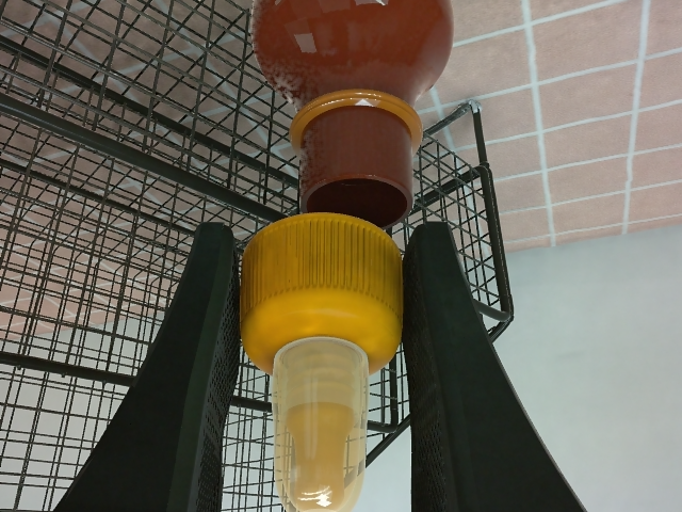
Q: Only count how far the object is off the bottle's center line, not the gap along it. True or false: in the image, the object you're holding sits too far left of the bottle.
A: True
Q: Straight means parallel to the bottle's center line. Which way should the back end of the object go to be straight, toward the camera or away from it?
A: Away from the camera, by 12°.
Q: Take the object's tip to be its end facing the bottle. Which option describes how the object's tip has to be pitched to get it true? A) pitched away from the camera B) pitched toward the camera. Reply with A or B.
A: B
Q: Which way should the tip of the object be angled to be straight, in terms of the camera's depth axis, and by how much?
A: Toward the camera, 12°
